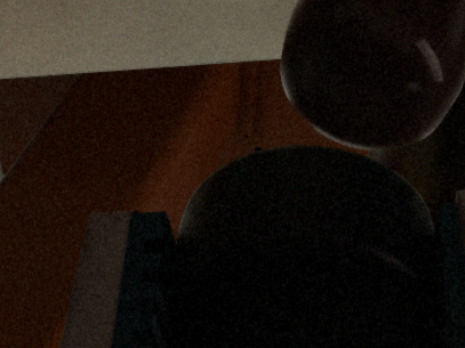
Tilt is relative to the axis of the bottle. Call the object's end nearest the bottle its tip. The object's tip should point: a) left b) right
b

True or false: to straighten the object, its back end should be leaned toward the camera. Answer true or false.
false

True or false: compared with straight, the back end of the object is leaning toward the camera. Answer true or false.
true

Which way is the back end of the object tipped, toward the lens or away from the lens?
Toward the lens

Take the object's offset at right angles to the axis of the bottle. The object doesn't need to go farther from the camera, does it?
No, it doesn't.
